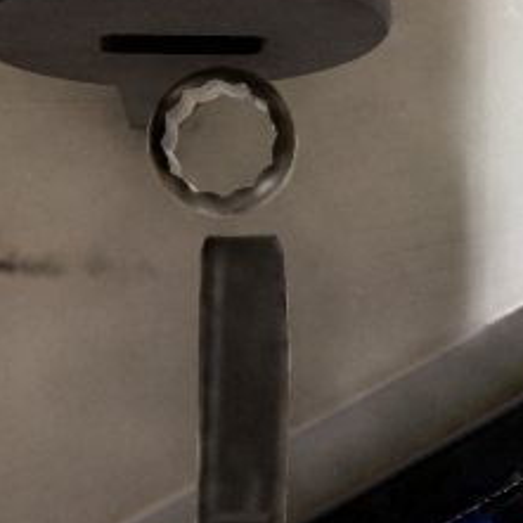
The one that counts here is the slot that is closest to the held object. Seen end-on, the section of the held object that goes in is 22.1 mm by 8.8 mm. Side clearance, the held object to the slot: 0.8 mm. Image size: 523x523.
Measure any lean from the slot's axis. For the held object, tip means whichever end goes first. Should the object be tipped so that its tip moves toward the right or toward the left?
Its tip should move toward the left.
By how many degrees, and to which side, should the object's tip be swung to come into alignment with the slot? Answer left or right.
4 degrees, left
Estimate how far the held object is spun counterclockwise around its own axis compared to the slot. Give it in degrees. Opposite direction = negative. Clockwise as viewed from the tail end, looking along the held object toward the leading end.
16
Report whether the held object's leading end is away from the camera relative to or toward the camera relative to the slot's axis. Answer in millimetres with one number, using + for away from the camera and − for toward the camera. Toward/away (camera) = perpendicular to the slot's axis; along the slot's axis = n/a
4.4
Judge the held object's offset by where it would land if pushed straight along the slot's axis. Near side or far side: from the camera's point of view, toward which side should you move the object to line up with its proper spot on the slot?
Near side
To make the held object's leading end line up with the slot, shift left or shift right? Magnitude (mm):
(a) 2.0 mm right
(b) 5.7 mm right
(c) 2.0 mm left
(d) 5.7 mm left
d
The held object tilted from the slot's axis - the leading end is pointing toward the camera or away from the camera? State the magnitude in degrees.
away, 1°
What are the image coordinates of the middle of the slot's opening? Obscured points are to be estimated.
[184, 45]
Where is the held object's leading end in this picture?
[224, 69]
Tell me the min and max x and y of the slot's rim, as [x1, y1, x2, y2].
[99, 33, 272, 55]
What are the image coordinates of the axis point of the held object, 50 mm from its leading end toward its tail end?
[216, 400]
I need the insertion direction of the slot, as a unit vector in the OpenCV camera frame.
[-0.04, -1.00, -0.07]
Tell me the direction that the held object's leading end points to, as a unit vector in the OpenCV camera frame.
[0.03, -1.00, -0.05]
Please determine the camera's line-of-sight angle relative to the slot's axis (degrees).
75°
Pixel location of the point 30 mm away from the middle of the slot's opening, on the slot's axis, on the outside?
[192, 254]
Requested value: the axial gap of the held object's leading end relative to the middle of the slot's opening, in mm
2.5 mm
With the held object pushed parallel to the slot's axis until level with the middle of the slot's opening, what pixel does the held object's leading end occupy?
[223, 52]
